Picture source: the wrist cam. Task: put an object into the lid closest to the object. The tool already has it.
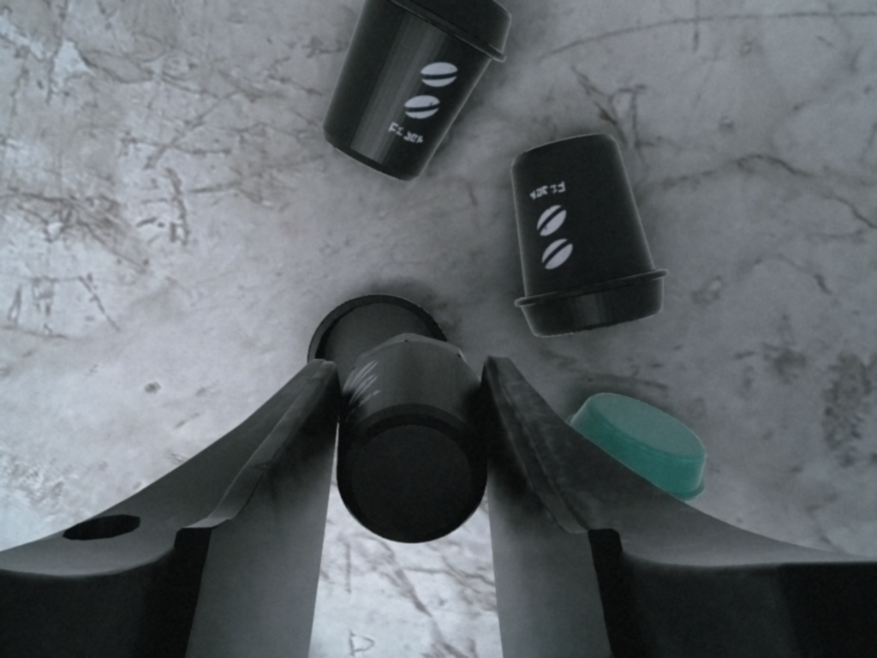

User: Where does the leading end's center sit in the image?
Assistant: (413, 399)

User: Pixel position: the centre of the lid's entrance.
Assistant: (379, 366)

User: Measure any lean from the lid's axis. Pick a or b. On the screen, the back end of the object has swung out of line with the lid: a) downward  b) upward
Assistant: a

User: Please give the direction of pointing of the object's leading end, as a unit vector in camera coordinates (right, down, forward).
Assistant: [-0.03, -0.24, 0.97]

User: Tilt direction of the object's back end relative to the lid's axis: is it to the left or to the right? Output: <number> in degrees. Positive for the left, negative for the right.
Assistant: 0

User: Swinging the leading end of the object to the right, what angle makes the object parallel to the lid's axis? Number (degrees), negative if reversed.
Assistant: 0

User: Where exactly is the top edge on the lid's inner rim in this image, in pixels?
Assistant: (378, 302)

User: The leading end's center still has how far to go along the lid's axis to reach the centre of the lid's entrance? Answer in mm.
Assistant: Can't tell exactly from nearly end-on: about 19 to 39 mm. A look from the side would help.

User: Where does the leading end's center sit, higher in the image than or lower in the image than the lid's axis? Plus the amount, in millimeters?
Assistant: Lower, 1.2 mm

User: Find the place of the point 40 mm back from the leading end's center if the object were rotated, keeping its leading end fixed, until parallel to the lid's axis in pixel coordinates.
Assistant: (411, 467)

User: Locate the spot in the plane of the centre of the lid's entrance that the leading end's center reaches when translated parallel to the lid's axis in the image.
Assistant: (414, 370)

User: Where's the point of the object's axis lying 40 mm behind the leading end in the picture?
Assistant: (412, 478)

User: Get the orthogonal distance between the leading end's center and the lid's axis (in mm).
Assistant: 8.9 mm
